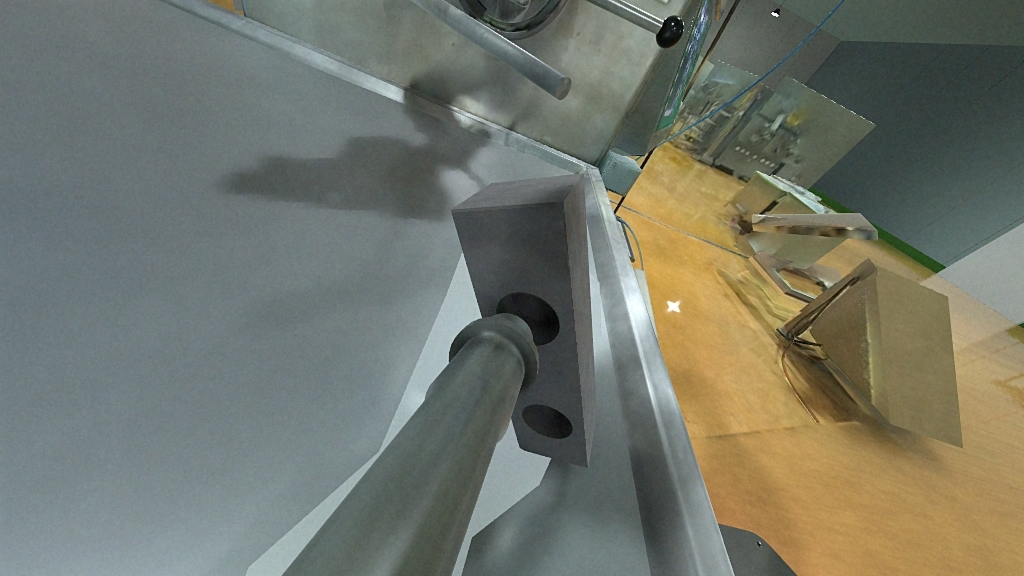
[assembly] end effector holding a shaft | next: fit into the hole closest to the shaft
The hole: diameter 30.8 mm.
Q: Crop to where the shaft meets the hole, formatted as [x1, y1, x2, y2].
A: [270, 146, 700, 576]
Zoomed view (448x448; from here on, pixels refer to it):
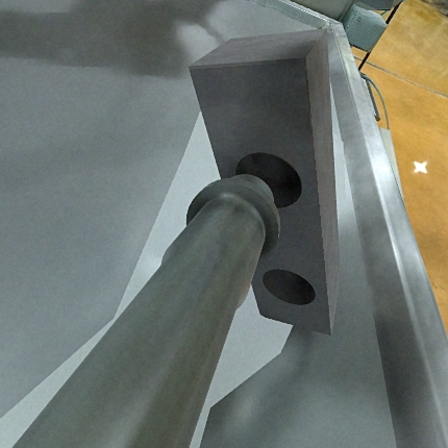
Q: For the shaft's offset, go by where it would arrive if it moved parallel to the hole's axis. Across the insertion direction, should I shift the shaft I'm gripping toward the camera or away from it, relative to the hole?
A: I should shift it away from the camera.
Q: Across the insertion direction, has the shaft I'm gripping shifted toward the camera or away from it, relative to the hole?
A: It has shifted toward the camera.
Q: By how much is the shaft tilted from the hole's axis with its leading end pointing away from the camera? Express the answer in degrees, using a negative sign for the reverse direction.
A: 23
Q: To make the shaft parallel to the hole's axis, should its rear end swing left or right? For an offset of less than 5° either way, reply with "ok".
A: ok
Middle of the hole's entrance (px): (267, 181)
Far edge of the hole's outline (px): (256, 202)
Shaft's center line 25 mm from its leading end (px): (229, 231)
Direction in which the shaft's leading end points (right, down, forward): [0.20, -0.23, 0.95]
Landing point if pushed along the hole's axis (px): (264, 168)
